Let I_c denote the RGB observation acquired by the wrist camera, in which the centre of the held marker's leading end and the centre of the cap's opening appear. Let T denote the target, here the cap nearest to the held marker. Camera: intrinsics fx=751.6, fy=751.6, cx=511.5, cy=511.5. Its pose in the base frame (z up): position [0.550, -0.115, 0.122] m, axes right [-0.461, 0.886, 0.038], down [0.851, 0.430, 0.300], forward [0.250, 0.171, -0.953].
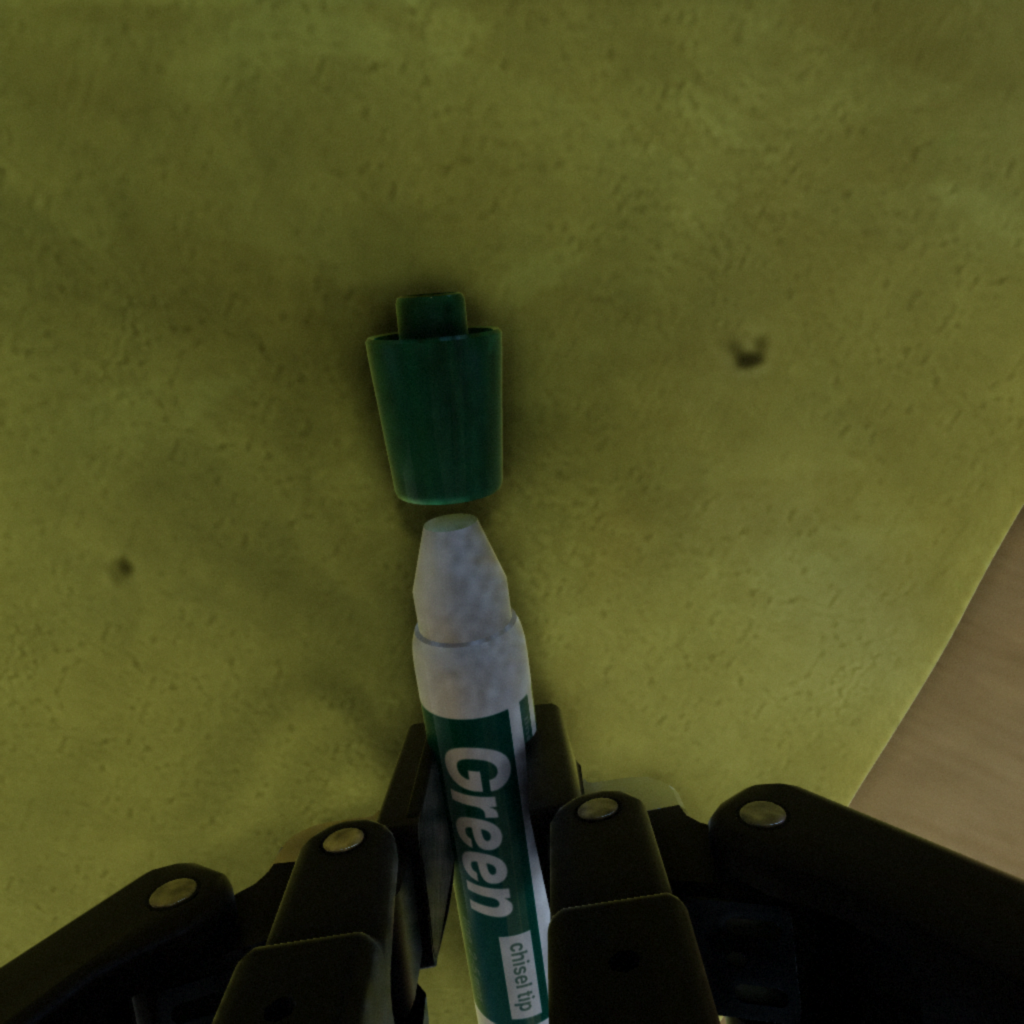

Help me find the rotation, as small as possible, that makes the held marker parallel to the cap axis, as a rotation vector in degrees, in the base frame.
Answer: [0, 0, -3]
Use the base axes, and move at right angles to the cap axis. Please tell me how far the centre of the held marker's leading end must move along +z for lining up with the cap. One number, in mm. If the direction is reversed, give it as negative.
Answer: -3.0
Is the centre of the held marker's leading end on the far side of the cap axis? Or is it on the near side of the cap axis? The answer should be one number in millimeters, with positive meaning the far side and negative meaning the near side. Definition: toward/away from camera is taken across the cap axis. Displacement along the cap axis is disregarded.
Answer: -3.0
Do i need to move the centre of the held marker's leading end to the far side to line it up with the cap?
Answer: Yes
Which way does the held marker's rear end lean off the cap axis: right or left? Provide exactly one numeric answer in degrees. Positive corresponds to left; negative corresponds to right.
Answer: -3
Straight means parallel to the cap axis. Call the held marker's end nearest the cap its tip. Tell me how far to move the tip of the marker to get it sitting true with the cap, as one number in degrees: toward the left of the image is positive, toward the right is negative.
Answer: -3°
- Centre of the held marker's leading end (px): (450, 522)
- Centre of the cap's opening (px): (449, 489)
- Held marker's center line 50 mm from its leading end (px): (492, 801)
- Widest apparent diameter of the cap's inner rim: 98 px
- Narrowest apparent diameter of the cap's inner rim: 27 px
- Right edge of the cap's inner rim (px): (498, 484)
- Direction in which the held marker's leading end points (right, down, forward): [-0.12, -0.94, -0.31]
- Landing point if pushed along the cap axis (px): (447, 494)
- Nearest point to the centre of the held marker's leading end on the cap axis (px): (452, 516)
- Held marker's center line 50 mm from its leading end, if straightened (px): (479, 803)
